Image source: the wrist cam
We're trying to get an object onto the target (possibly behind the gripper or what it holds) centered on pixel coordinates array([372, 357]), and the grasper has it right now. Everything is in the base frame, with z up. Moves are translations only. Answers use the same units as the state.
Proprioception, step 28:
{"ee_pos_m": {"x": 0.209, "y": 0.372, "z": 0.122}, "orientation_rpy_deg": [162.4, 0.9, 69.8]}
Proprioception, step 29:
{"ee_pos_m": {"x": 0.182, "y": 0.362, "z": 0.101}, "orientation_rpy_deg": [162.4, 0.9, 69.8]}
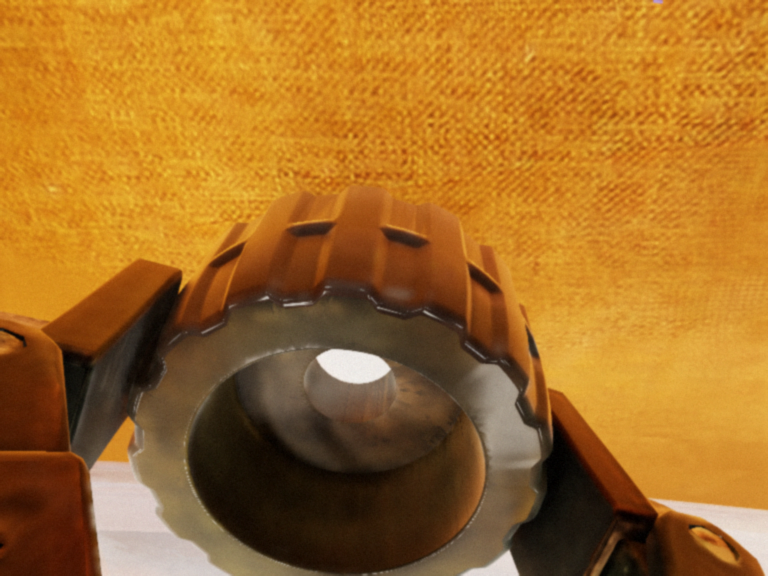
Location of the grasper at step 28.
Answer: {"x": 0.209, "y": 0.372, "z": 0.122}

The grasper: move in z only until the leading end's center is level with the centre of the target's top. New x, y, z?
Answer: {"x": 0.182, "y": 0.362, "z": 0.096}
